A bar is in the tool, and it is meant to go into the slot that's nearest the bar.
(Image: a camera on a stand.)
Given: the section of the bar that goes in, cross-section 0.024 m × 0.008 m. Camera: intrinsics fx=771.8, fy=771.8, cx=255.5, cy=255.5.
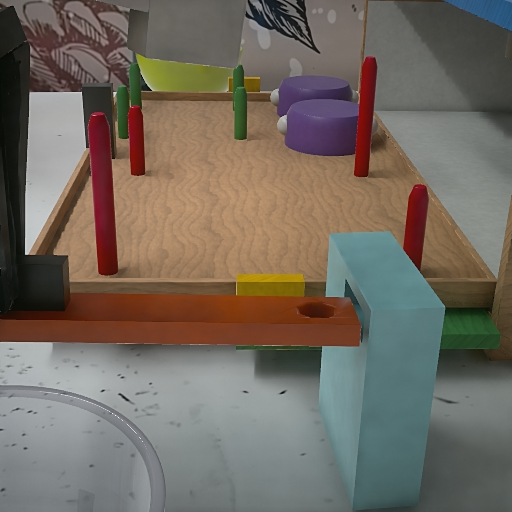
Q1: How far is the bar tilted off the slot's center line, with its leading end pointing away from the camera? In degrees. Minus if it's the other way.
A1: -4
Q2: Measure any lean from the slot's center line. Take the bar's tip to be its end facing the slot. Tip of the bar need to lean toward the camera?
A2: No
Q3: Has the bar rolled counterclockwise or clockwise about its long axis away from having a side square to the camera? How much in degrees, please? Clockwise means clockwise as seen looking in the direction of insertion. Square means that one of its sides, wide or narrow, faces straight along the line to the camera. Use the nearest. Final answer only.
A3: 23° clockwise
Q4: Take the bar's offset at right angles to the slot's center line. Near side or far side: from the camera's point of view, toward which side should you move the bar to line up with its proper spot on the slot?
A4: Far side
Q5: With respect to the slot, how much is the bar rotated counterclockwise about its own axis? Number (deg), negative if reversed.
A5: 6
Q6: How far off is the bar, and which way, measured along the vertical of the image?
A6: 4 mm toward the bottom
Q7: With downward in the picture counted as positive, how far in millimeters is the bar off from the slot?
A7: +4 mm
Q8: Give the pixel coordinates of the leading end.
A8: (354, 321)
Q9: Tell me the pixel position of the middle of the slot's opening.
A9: (353, 309)
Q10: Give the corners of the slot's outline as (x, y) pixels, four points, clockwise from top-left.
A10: (345, 278), (364, 314), (362, 343), (343, 305)
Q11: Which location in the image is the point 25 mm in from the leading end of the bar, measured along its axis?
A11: (281, 320)
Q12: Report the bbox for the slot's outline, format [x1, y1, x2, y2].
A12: [343, 278, 364, 343]
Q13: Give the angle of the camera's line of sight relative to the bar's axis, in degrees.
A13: 80
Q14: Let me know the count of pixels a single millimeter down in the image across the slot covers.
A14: 2.9
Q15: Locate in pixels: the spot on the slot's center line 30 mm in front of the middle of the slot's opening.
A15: (268, 313)
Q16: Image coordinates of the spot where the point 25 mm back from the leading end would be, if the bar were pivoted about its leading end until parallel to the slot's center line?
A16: (281, 324)
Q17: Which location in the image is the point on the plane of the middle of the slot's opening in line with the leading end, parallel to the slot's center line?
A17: (360, 320)
